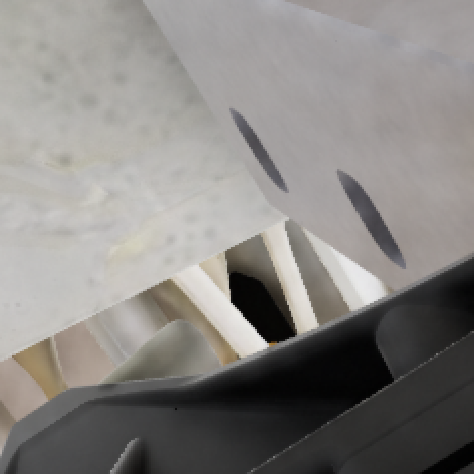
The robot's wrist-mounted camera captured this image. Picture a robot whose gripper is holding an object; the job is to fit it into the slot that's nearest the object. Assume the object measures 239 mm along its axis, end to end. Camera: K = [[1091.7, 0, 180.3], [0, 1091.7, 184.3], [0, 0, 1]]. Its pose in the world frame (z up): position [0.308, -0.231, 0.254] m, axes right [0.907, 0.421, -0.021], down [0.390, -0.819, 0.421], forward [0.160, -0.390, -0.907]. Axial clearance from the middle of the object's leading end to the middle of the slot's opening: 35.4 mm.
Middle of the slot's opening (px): [371, 219]
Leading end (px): [211, 353]
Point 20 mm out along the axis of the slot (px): [280, 294]
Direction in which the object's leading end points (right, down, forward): [0.75, -0.61, 0.27]
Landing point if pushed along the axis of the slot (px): [381, 214]
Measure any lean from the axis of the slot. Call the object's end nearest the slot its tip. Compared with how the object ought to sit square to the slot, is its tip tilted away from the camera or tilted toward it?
Away from the camera
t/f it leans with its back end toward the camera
true
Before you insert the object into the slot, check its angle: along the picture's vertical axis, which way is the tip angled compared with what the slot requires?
Up
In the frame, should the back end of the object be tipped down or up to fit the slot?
up
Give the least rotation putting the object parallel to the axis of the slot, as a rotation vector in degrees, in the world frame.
[7, -4, 2]
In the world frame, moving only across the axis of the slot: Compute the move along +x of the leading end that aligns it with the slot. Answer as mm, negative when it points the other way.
1
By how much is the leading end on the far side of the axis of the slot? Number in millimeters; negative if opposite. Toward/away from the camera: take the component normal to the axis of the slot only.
-7
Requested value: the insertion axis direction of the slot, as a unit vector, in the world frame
[0.49, 0.78, -0.40]
